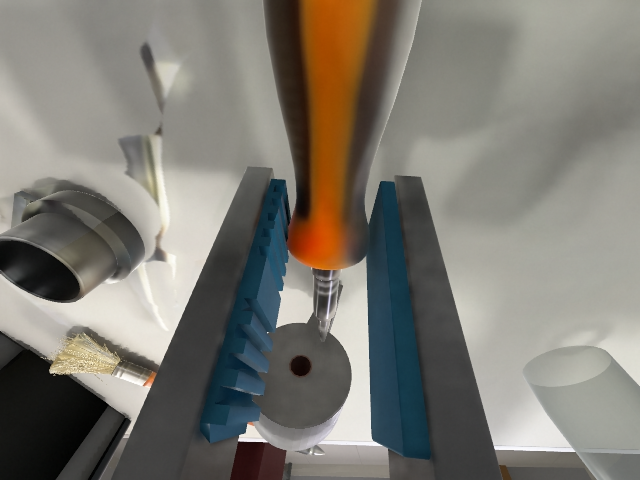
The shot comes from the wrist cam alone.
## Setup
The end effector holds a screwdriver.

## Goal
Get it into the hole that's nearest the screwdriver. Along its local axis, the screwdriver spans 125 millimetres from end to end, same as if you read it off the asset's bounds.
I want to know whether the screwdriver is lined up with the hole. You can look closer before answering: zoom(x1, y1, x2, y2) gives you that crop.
zoom(280, 260, 410, 390)
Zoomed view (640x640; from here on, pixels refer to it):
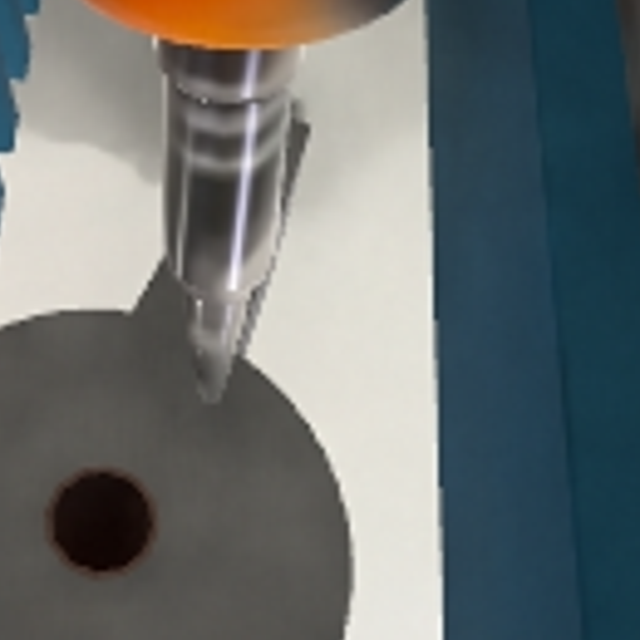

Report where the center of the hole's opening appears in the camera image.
[102, 520]

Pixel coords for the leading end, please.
[211, 394]

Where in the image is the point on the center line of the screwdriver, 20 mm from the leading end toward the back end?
[220, 221]

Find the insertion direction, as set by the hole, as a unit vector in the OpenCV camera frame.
[-0.13, 0.82, 0.55]

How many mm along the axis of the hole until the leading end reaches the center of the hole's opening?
5.6 mm

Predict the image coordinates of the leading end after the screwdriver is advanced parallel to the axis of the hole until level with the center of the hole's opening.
[201, 435]

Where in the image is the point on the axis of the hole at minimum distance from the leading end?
[109, 479]

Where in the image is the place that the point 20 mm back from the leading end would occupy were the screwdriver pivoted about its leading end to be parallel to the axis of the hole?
[252, 221]

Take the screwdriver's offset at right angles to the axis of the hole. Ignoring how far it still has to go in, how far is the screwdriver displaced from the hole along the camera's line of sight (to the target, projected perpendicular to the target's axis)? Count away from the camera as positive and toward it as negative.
+8.6 mm

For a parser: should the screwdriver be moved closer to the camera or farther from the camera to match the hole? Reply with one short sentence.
It should be moved closer to the camera.

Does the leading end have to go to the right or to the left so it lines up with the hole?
left

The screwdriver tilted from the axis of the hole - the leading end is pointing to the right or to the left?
right

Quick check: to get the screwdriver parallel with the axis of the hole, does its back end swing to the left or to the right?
right

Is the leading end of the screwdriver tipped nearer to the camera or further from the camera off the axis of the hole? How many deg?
1.4° further
